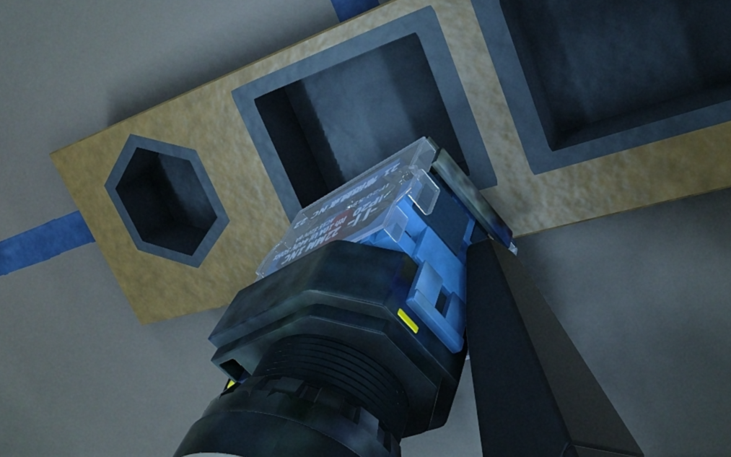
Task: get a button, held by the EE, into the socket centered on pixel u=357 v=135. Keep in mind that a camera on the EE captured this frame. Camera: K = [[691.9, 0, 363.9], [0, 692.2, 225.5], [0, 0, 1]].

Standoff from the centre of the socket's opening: 8.4 mm
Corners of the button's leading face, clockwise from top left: x=296, y=210, x=431, y=129, x=525, y=243, x=384, y=303
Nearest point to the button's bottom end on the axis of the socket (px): x=339, y=148

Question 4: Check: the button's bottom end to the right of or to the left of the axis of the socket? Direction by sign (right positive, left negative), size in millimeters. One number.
12.7

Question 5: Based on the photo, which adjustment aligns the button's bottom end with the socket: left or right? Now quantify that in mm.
12.7 mm left

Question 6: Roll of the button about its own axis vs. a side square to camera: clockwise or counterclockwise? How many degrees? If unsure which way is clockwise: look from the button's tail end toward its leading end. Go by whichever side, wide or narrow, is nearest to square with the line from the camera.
32° clockwise

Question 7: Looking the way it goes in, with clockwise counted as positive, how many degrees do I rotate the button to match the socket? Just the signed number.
+13

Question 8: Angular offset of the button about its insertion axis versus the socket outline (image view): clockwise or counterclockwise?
counterclockwise
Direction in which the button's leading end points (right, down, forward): [0.31, -0.60, 0.73]

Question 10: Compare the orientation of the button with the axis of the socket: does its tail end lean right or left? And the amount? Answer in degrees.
3° right

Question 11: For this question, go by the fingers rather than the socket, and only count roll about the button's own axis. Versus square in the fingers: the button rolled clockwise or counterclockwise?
Counterclockwise

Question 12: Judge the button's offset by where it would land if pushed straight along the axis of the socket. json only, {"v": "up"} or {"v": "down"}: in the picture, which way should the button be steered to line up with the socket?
{"v": "up"}
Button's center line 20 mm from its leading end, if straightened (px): x=364, y=276

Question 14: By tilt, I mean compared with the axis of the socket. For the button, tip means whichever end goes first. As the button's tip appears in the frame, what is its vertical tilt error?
Tip tilted up
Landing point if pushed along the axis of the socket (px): x=419, y=208
